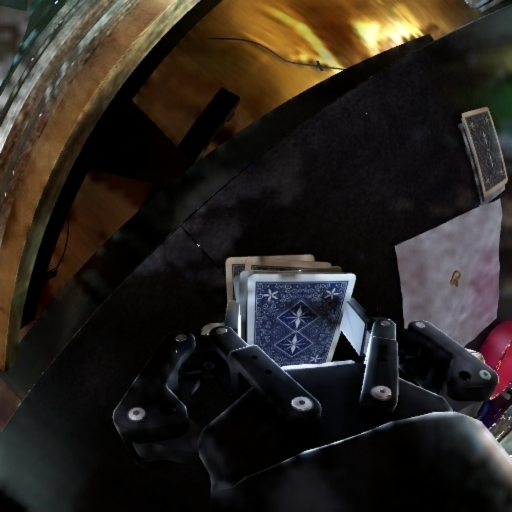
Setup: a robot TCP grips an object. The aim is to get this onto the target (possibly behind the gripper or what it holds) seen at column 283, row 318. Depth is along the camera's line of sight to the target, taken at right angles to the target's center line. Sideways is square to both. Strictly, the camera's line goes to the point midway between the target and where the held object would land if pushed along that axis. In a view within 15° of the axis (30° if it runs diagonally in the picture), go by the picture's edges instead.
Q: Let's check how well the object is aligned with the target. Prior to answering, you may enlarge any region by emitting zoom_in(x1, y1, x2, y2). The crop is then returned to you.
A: zoom_in(150, 220, 390, 460)
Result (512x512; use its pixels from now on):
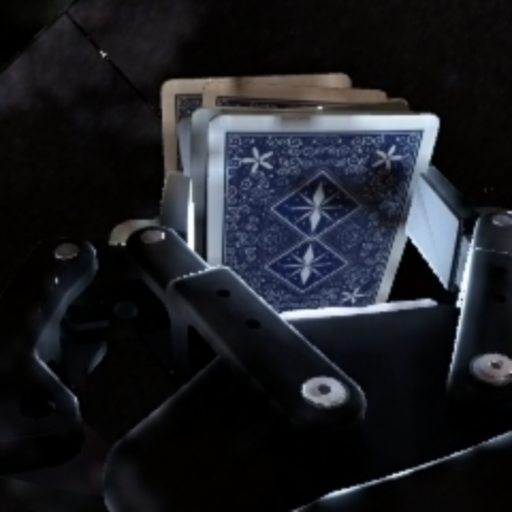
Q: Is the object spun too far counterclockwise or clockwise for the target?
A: Counterclockwise
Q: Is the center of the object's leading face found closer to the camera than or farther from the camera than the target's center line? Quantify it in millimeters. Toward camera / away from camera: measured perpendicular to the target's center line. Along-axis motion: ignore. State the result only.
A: 4.5 mm closer
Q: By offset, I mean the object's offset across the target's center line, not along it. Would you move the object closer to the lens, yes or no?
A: No
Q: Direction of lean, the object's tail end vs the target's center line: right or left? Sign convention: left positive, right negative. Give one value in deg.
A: +12
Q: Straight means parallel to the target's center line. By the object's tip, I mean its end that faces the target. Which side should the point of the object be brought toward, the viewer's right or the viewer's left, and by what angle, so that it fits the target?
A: The viewer's left, 12°
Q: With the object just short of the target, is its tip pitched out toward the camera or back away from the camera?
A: Out toward the camera
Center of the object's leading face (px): (295, 227)
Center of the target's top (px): (285, 209)
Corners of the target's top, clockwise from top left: (203, 79), (389, 90), (349, 309), (186, 313)
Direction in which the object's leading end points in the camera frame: [-0.02, -0.48, 0.88]
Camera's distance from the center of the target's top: 19.7 cm
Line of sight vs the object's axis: 45°
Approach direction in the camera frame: [-0.12, -0.21, 0.97]
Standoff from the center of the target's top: 21.7 mm
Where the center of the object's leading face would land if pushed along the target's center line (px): (281, 199)
